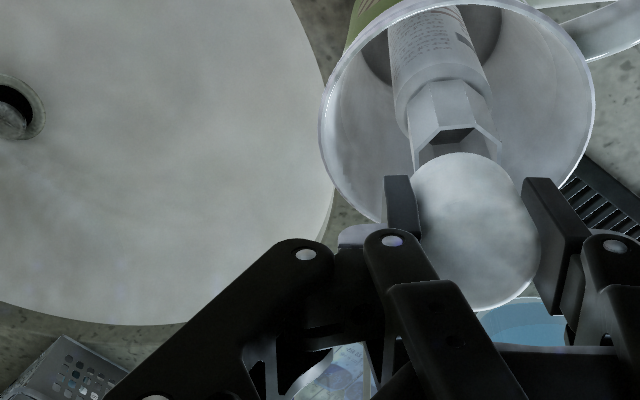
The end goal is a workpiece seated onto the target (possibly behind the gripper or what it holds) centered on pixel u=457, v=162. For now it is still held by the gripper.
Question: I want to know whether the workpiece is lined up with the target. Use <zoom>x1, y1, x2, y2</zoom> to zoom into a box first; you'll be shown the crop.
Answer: <zoom>330, 20, 640, 330</zoom>
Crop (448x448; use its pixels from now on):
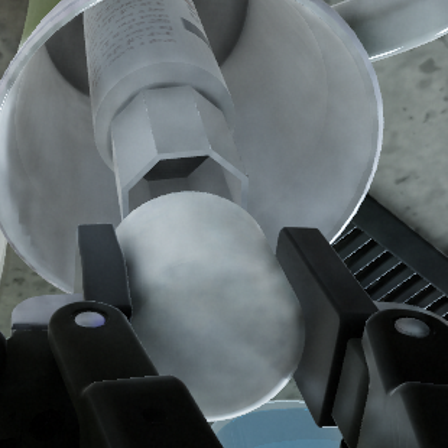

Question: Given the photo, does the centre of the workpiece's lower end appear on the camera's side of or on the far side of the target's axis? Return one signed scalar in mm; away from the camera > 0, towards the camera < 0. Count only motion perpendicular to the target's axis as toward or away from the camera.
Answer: 5.3

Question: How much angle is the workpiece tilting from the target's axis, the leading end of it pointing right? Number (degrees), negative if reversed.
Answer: -3

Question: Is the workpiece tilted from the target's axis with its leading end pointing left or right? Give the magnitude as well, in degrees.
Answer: left, 3°

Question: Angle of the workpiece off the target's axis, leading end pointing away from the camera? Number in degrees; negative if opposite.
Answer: 12

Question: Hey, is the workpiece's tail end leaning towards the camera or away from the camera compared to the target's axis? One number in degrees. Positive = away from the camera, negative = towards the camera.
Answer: -12

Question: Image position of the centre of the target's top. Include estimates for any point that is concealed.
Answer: [184, 205]

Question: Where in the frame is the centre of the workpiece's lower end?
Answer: [183, 265]

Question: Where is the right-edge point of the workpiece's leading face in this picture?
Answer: [265, 244]

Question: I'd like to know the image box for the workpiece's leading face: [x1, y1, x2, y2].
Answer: [101, 189, 266, 336]

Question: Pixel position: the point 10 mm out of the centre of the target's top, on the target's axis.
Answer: [191, 230]

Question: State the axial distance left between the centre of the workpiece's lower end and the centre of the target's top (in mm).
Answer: 14.2 mm

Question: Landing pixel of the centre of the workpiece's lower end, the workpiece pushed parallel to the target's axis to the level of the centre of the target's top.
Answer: [174, 228]
